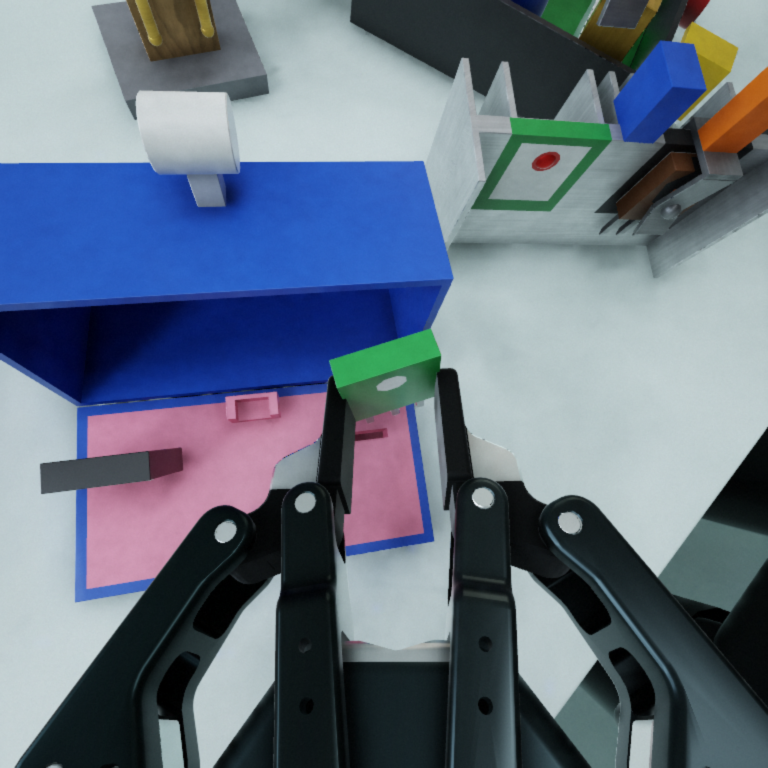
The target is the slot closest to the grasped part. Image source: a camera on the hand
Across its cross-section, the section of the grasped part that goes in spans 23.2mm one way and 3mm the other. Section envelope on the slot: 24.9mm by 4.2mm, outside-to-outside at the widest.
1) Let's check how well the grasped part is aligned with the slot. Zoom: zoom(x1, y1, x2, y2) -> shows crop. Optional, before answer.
zoom(260, 260, 500, 500)
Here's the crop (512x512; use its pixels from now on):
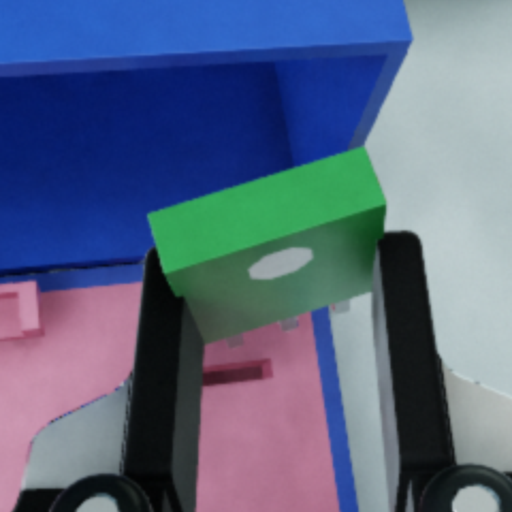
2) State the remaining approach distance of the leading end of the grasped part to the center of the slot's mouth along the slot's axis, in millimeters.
Hard to tell when looking along the axis: roughly 13 to 32 mm. A side view would help.
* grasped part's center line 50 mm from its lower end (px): (268, 220)
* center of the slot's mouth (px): (212, 375)
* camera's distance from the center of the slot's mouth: 18.4 cm
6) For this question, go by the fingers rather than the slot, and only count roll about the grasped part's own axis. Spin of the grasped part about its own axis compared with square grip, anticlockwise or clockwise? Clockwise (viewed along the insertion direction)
anticlockwise
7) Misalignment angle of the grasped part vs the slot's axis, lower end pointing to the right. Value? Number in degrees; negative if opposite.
13
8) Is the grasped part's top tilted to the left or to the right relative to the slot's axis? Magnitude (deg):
left, 13 deg
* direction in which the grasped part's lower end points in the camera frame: [0.08, 0.35, 0.93]
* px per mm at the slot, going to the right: 5.0
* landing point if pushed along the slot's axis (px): (272, 342)
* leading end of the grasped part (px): (288, 328)
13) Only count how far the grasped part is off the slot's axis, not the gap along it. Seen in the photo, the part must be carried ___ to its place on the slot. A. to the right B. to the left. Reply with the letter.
B
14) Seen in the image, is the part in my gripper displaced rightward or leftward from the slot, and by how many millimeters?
Rightward, 12.3 mm
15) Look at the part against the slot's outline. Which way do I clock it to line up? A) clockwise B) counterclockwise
A
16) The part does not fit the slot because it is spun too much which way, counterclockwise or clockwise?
counterclockwise
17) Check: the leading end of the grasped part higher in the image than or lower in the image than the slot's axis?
higher
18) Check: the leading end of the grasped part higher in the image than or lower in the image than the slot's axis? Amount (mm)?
higher, 6.9 mm
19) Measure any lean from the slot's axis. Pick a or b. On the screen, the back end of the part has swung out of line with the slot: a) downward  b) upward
b
